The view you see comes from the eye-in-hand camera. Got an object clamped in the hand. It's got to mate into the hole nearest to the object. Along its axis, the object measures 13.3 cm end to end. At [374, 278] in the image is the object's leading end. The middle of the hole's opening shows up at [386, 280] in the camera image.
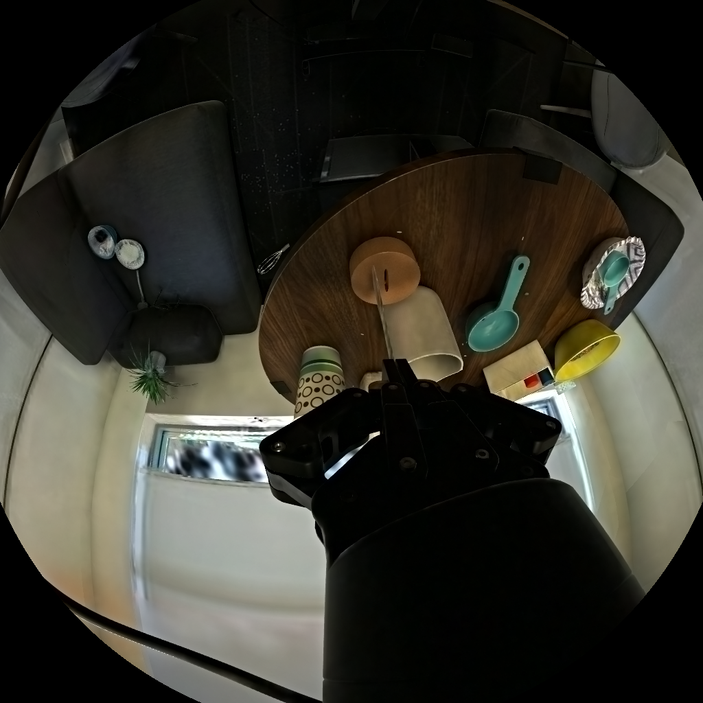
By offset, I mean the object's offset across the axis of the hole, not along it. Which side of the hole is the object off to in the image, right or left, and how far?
Left, 11.2 mm
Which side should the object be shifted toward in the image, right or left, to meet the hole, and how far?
Right, 11.2 mm
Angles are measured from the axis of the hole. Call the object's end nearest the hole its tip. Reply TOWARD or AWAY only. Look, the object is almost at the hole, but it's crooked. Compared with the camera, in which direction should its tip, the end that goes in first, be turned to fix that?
TOWARD
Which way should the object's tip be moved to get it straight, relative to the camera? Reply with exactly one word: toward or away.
toward
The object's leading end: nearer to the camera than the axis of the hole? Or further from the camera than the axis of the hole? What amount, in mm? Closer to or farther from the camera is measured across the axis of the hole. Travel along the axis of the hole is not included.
nearer, 13.2 mm
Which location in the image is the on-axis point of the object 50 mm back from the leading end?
[381, 310]
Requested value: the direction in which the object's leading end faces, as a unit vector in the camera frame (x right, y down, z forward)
[-0.05, -0.72, 0.69]
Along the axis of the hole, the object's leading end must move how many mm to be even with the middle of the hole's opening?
8.2 mm
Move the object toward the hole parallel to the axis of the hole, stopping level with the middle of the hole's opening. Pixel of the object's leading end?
[373, 273]
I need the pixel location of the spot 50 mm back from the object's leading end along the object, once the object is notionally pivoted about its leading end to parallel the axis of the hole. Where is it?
[382, 317]
